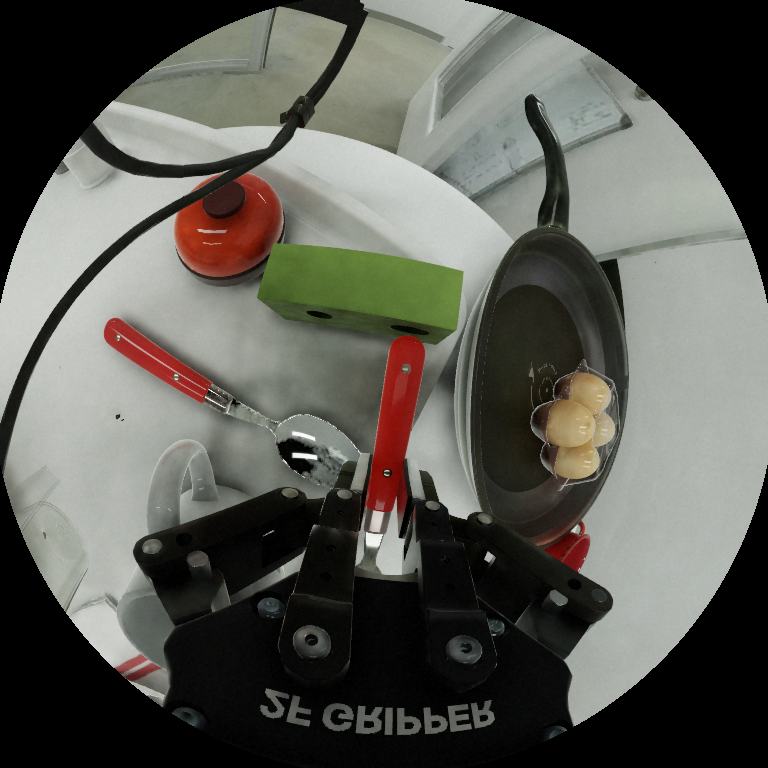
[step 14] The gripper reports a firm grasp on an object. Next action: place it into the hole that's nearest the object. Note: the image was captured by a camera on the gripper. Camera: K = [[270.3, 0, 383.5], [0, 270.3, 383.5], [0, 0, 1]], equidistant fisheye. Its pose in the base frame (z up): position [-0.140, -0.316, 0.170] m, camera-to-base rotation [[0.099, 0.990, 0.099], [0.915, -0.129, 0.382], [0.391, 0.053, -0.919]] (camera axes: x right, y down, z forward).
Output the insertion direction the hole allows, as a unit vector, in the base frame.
[-0.96, 0.30, 0.00]
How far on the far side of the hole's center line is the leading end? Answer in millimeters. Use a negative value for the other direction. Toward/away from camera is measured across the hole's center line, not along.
-1.8
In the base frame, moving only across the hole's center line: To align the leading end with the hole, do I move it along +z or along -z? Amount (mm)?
-z, 1.8 mm
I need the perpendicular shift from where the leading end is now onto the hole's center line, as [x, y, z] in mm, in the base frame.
[0.1, 0.3, -1.8]
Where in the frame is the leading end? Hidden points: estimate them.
[410, 336]
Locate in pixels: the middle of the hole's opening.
[410, 330]
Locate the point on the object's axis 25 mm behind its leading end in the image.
[401, 387]
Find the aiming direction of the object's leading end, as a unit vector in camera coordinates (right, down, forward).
[0.17, -0.98, 0.02]
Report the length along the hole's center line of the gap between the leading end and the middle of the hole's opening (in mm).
3.3 mm
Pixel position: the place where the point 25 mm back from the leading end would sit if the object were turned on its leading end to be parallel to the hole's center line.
[401, 387]
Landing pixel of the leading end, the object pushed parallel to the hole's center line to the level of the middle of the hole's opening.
[411, 329]
